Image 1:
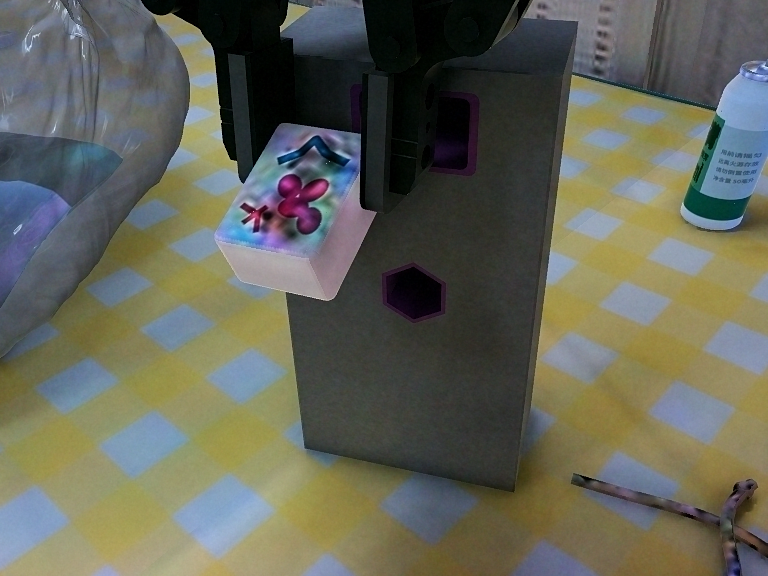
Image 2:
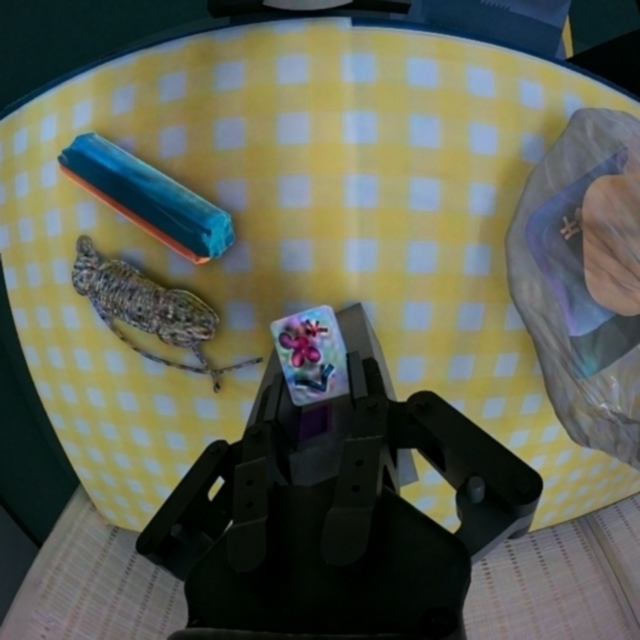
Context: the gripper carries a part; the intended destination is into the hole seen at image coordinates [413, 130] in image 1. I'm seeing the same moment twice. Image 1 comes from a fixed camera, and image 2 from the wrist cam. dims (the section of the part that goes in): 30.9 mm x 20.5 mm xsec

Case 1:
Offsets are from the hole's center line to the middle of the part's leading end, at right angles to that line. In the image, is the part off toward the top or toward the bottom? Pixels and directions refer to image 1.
Bottom
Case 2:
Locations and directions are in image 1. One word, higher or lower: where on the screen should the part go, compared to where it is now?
higher
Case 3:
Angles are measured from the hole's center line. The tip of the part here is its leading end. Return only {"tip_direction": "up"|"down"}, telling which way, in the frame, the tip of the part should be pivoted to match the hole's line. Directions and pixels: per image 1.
{"tip_direction": "down"}
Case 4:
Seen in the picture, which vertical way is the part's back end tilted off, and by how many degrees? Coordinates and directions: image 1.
Down, 22°
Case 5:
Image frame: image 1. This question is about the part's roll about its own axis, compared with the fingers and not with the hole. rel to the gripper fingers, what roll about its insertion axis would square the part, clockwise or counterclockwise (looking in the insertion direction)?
clockwise
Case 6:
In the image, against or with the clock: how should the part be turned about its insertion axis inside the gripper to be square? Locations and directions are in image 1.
with the clock
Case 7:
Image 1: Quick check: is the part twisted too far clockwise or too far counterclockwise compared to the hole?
counterclockwise
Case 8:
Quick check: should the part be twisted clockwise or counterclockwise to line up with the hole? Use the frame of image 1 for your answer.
clockwise
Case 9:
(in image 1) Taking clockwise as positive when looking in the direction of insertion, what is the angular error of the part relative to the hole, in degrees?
-3°
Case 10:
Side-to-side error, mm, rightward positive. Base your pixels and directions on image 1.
-19.9 mm
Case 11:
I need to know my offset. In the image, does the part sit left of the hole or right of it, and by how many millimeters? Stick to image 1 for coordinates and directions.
Left of it, 19.9 mm
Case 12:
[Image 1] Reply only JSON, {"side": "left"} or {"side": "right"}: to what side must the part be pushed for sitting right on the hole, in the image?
{"side": "right"}
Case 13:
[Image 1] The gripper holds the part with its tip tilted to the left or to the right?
The tip is tilted to the right.
